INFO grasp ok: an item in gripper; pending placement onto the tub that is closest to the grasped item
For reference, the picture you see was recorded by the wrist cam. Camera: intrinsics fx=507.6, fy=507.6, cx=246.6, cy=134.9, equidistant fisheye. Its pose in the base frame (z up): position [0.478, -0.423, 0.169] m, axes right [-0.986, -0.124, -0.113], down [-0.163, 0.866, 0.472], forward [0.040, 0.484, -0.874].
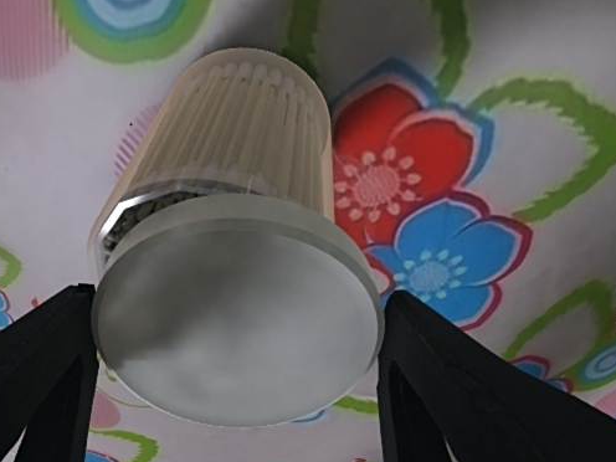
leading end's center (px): [239, 314]
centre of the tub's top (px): [207, 285]
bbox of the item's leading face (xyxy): [101, 194, 376, 399]
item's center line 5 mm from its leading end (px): [238, 331]
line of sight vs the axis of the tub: 47°
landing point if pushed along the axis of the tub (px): [243, 290]
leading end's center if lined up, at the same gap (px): [201, 309]

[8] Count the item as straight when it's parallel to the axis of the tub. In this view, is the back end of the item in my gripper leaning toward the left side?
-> No

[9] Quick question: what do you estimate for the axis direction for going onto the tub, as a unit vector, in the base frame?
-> [0.00, 0.00, -1.00]

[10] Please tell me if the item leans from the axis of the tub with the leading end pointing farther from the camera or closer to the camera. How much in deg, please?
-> 8° farther

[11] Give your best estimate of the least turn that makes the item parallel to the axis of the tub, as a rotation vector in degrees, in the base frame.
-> [-7, 6, 0]

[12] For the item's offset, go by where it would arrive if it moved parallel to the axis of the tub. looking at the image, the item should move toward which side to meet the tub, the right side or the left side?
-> the left side

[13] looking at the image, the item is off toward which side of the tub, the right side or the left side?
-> the right side

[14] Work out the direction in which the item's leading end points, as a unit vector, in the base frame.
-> [0.10, 0.13, -0.99]
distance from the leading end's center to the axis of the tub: 7.5 mm
